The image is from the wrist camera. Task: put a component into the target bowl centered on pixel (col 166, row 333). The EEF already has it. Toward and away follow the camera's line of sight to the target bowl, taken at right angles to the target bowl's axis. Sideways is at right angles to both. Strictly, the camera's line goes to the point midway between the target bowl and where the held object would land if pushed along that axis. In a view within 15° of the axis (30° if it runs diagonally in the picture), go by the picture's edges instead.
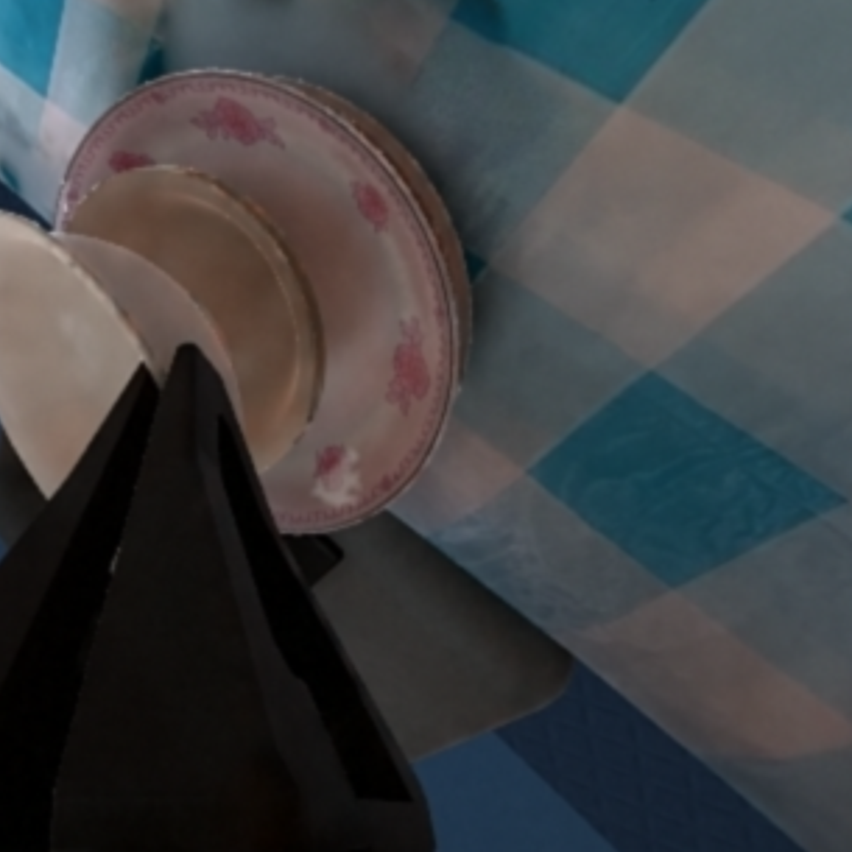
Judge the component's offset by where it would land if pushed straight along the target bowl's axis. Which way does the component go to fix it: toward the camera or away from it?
Away from the camera, 16 mm.
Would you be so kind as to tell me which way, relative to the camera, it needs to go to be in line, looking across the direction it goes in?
Away from the camera
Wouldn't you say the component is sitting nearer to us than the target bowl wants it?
Yes
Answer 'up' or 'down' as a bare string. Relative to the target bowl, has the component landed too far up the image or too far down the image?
down
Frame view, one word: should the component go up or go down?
up
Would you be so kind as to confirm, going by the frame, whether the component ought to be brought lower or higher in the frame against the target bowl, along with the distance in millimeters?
Higher, 7 mm
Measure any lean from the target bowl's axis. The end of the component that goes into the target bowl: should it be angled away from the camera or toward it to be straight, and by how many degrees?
Away from the camera, 11°
